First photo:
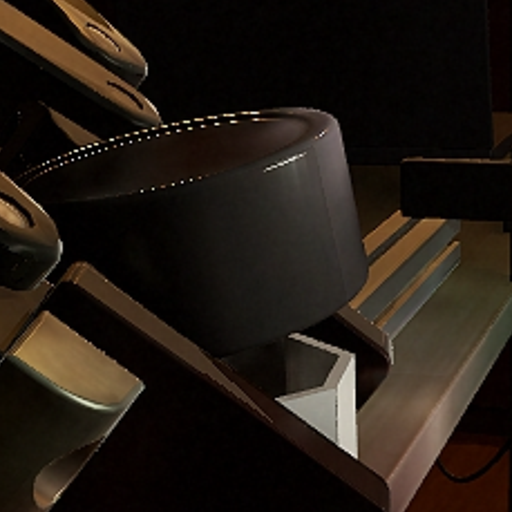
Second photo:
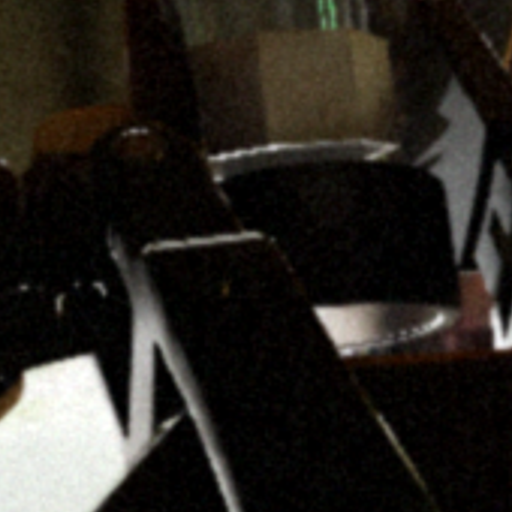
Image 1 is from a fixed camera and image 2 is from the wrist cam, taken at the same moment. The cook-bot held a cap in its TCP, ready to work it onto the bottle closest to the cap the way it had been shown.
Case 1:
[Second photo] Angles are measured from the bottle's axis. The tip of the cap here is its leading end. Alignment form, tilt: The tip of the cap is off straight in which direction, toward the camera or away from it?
The tip is off straight by 11° away from the camera.
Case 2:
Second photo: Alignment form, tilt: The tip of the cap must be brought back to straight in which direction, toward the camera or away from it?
The tip must be brought back 11° toward the camera.
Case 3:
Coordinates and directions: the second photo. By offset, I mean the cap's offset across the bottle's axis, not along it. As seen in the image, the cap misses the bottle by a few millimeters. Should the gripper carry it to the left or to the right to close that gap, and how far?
To the left, 3 mm
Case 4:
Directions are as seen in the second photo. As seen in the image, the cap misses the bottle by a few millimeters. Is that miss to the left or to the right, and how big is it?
To the right, 3 mm
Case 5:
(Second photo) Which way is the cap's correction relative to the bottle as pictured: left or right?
Left
